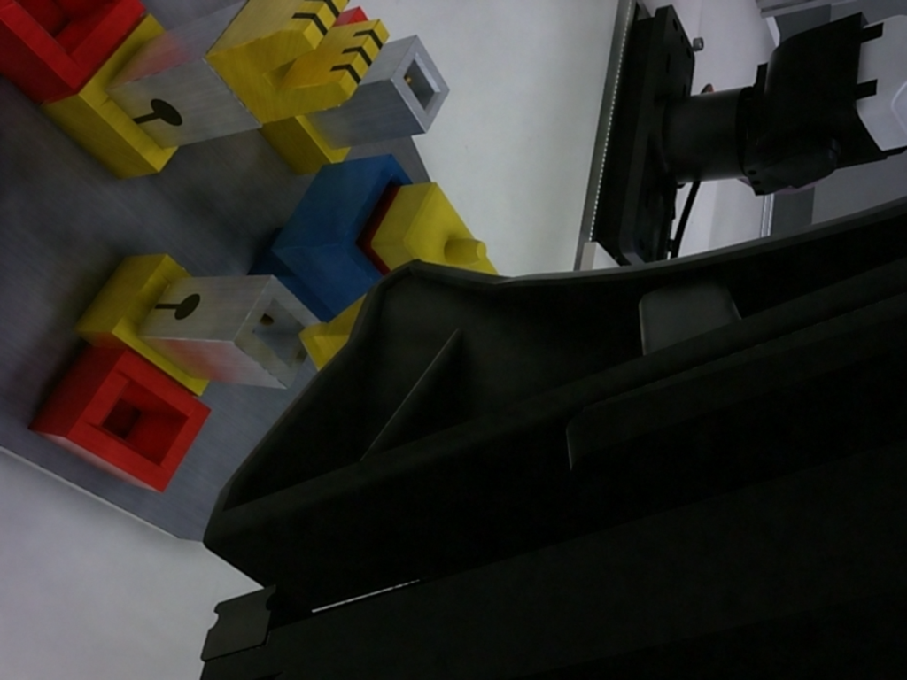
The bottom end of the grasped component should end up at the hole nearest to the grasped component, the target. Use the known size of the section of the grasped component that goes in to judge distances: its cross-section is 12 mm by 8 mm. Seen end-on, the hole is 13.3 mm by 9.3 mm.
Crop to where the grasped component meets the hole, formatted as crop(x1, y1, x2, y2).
crop(240, 300, 410, 470)
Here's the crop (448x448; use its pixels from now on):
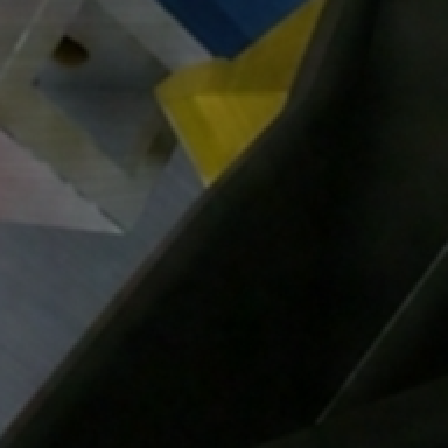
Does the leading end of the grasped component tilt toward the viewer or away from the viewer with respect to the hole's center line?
Away
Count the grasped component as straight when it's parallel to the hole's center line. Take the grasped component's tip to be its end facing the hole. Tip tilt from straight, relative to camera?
7° away from the camera.
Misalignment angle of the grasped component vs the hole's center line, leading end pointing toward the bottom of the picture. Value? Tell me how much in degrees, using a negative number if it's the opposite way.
+1
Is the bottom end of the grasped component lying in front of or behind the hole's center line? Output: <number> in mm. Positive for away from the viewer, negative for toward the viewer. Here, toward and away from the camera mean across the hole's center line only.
+8
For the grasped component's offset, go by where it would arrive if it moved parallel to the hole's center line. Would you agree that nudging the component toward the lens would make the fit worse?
No
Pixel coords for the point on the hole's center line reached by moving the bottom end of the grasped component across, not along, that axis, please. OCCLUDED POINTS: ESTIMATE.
[131, 87]
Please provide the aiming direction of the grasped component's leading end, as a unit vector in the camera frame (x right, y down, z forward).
[-0.73, -0.01, 0.68]
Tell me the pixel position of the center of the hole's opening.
[108, 86]
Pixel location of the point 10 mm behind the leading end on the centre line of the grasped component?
[254, 130]
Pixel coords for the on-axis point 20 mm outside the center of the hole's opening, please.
[253, 92]
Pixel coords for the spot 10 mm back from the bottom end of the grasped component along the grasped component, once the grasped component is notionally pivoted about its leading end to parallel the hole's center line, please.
[263, 132]
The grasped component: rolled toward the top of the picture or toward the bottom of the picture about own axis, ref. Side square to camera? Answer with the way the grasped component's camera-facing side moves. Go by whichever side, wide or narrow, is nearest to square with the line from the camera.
Down
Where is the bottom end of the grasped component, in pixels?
[193, 128]
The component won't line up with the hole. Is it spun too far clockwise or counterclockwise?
It's spun 21° too far clockwise.
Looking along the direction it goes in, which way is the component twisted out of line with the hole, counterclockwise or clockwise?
It's twisted 21° clockwise out of line.
